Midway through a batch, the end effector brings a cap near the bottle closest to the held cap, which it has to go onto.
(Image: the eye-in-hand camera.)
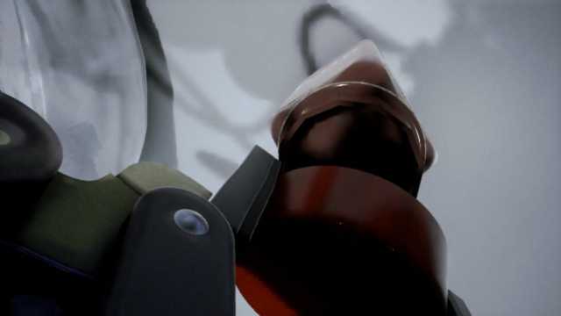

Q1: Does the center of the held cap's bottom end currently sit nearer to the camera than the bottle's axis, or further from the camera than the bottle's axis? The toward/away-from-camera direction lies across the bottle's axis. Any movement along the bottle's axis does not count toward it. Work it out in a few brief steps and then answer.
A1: Leading end at (342, 244), bottle at (347, 171)
Gap along the axis ≈ 18.0 mm
Pushed straight on, it lands at (345, 207)
Its miss has a component of 35.4 px further from the camera
Scale that way ≈ 3.41 px/mm
Offset = 35.4 / 3.41 = 10.4 mm
So: Further
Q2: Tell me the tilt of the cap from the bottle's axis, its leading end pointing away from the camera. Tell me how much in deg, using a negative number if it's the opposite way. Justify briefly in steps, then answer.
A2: If it were straight, the cap would be seen about 34° from end-on
It's seen about 48° from end-on
Its tail end leans 48 - 34 = 14° further from the camera, so its leading end points nearer to the camera
So: -14
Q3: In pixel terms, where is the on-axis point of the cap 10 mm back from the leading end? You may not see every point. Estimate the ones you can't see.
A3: (331, 280)
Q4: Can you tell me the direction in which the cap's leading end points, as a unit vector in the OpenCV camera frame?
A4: [0.34, -0.54, 0.77]
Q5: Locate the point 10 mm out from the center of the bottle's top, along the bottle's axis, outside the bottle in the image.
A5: (345, 188)
